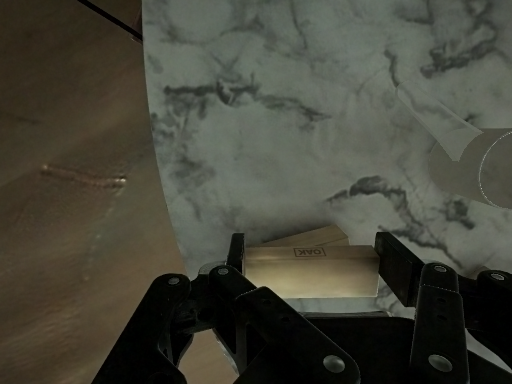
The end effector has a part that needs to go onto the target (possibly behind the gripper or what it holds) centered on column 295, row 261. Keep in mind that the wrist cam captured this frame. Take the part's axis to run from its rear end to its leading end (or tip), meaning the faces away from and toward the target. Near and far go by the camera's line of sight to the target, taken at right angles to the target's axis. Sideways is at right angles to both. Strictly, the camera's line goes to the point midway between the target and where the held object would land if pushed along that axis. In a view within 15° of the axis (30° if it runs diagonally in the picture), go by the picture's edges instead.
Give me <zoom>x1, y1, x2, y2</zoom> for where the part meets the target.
<zoom>180, 140, 410, 370</zoom>
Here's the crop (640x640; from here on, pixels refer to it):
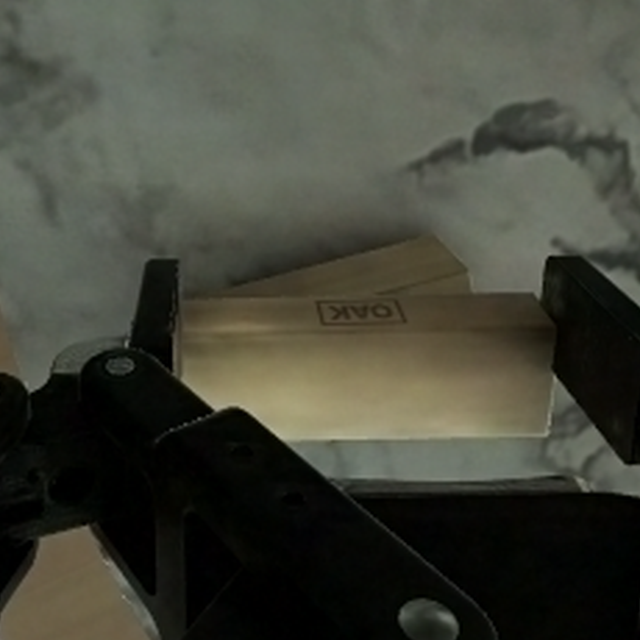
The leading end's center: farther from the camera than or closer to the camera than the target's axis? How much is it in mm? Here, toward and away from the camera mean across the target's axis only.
4 mm closer
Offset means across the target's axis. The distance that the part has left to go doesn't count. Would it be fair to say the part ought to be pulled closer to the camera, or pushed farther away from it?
pushed
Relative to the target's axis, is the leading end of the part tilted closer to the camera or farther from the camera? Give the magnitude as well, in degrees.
3 degrees closer
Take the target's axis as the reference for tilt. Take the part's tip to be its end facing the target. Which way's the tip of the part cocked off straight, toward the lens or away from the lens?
Toward
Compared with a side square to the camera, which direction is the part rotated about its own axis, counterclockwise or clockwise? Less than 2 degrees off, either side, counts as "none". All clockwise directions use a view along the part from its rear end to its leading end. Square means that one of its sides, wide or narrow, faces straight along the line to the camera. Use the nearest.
clockwise
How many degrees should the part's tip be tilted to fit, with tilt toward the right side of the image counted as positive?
-5°
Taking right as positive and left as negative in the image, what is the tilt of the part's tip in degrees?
5°
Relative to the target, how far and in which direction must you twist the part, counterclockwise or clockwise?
Twist it 13° counterclockwise.
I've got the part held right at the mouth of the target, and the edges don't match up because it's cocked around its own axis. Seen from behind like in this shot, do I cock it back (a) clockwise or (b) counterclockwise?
b
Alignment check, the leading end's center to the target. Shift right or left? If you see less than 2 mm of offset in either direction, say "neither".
left
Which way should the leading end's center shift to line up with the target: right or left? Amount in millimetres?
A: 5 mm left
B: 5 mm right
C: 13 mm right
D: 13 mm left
A
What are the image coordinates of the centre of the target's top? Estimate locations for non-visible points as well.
(321, 339)
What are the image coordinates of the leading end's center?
(351, 347)
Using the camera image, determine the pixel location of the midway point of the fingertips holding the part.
(352, 282)
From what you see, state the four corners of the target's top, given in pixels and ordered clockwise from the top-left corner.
(158, 350), (471, 268), (482, 327), (175, 407)
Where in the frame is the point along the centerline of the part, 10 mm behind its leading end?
(360, 374)
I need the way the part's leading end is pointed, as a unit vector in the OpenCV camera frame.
[-0.01, -0.31, 0.95]
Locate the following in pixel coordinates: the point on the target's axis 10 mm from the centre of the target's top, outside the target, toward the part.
(330, 359)
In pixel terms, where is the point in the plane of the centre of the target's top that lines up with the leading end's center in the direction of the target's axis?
(337, 316)
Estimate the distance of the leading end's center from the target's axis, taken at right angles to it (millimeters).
6
